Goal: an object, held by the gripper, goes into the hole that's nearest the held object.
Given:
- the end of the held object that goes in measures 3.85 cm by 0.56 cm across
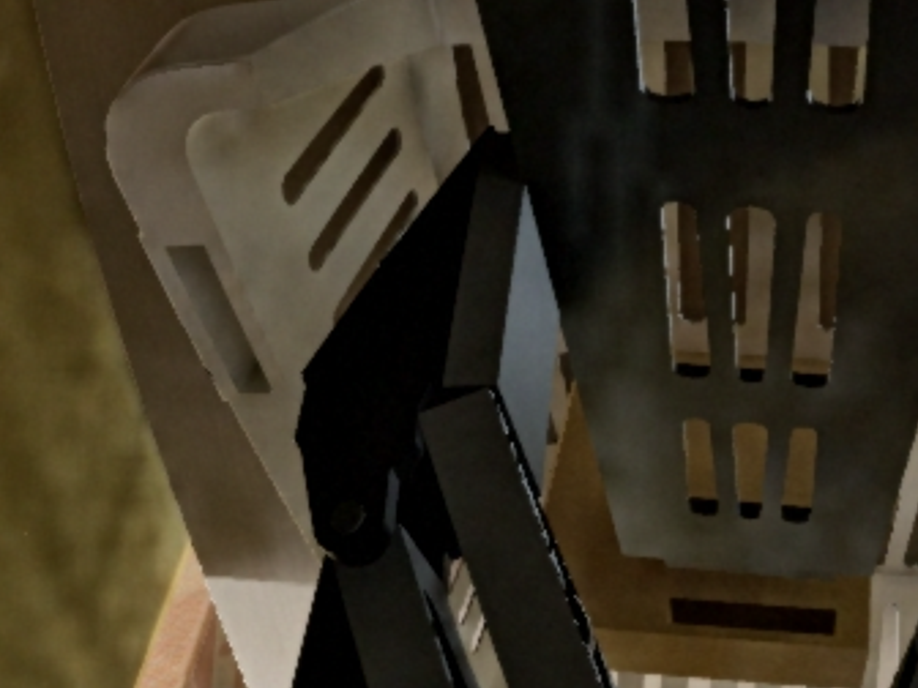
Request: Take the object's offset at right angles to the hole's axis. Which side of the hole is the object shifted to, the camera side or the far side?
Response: The far side, 5 mm.
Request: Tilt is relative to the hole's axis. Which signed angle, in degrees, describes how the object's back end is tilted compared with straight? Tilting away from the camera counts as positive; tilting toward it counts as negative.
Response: -11°
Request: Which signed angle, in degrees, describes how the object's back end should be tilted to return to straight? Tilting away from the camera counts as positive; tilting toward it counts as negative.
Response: +11°
